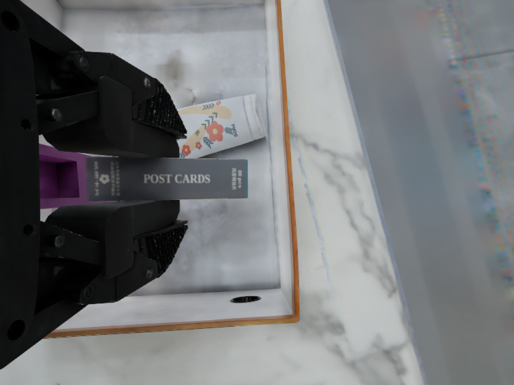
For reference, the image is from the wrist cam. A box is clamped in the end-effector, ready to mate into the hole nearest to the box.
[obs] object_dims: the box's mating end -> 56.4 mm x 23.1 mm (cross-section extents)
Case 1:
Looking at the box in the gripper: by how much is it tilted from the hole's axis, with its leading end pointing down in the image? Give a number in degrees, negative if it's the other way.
-5

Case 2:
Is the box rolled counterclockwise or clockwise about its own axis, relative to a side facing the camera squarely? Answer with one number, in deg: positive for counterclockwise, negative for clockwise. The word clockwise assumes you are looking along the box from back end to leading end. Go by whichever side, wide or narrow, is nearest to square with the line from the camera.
0

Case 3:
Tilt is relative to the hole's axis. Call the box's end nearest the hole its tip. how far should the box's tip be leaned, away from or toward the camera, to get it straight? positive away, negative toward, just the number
+17°

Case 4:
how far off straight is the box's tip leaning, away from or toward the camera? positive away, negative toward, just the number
-17°

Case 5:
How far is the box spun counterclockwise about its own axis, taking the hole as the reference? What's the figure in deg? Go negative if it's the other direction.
+3

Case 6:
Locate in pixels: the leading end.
[94, 179]

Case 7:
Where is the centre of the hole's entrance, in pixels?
[51, 177]

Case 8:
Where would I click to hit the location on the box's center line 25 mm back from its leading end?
[140, 179]

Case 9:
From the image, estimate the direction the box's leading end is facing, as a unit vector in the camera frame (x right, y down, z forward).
[-0.95, 0.02, -0.33]

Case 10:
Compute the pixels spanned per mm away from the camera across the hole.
1.1

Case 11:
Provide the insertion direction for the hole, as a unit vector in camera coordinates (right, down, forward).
[-1.00, 0.08, -0.02]

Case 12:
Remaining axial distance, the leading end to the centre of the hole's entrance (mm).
25 mm

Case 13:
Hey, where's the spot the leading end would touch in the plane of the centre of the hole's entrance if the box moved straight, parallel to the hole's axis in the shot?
[52, 182]

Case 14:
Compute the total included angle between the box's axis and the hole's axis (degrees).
18
